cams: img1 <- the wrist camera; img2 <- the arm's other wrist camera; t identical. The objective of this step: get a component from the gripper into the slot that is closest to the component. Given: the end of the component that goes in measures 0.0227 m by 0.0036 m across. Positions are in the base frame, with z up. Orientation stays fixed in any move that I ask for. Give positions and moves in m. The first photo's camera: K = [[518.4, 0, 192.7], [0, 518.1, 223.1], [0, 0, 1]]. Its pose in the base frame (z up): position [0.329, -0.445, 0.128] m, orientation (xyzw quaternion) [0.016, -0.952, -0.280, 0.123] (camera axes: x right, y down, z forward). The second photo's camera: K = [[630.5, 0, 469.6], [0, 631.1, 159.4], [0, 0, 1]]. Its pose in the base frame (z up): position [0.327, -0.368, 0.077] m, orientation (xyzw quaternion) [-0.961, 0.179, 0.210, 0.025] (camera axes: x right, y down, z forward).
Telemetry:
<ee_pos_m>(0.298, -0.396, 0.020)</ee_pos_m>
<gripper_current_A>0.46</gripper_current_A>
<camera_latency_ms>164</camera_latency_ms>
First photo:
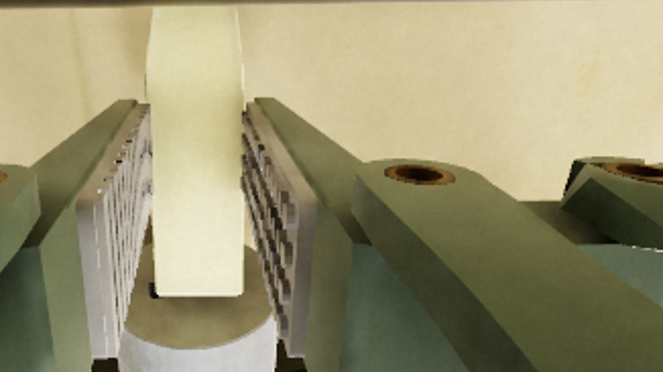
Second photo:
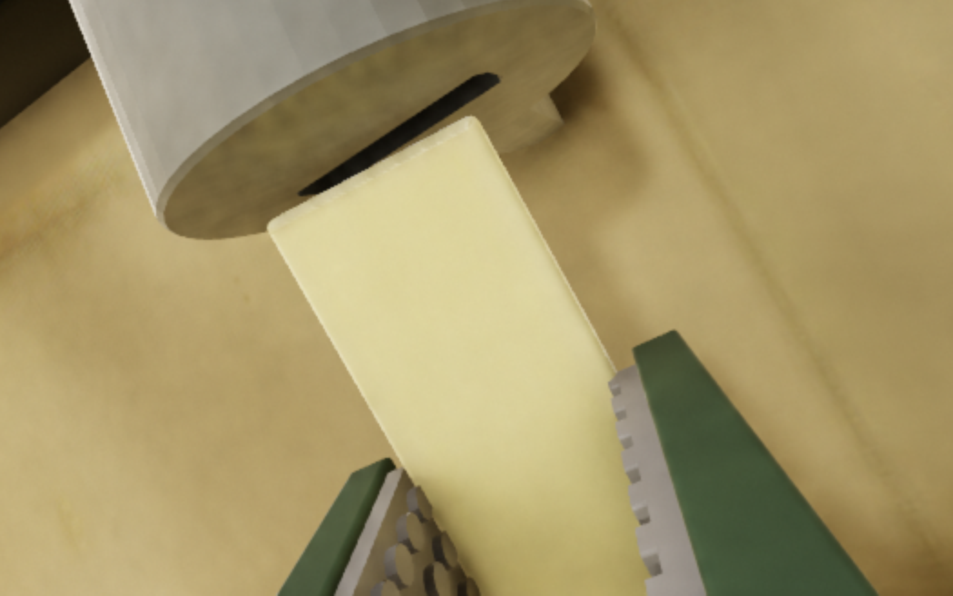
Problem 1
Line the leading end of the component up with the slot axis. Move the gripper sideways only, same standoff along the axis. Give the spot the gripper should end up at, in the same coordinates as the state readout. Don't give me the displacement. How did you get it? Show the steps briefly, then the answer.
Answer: Now at (0.298, -0.396, 0.020)
Move by (0.000, 0.000, -0.008)
x: 0.298 + 0.000 = 0.298
y: -0.396 + 0.000 = -0.396
z: 0.020 - 0.008 = 0.012
Answer: (0.298, -0.396, 0.012)
